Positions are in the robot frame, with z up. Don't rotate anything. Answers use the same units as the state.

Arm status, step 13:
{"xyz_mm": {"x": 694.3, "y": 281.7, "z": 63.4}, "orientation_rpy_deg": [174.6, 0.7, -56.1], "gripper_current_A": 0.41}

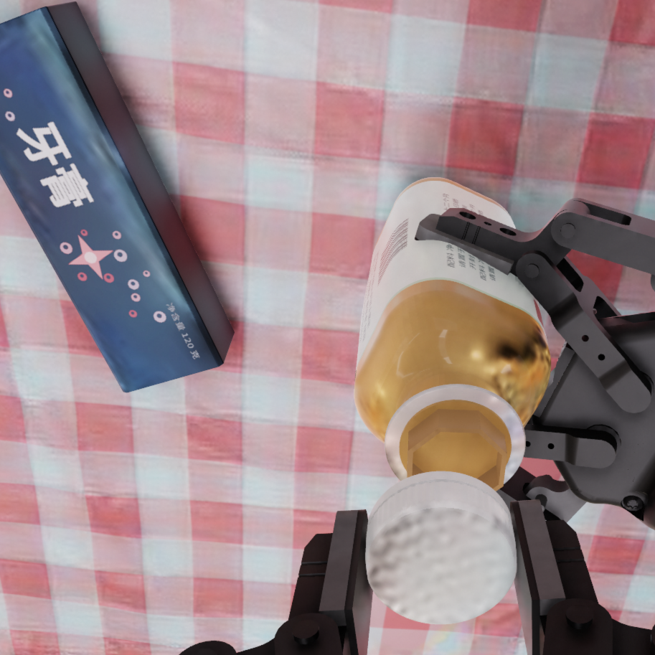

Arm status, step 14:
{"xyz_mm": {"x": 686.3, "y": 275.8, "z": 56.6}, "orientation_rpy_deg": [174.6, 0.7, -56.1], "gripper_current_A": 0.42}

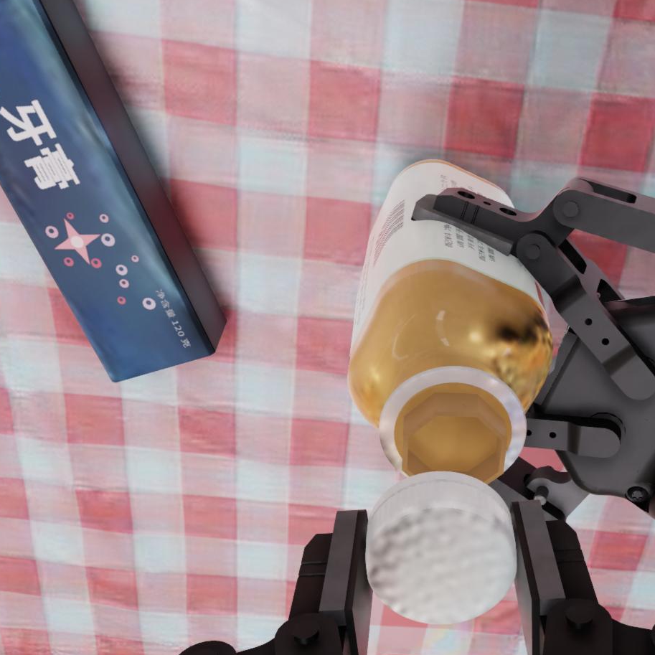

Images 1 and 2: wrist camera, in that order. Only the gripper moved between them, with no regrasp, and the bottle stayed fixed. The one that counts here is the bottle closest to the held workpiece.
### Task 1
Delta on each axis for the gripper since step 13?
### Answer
{"x": -8.0, "y": -5.9, "z": -6.8}
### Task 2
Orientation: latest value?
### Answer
[174.6, 0.7, -56.1]
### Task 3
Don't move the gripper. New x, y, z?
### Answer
{"x": 686.3, "y": 275.8, "z": 56.6}
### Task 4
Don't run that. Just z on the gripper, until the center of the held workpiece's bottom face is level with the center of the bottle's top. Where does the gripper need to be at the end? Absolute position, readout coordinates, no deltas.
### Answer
{"x": 686.3, "y": 275.8, "z": 27.3}
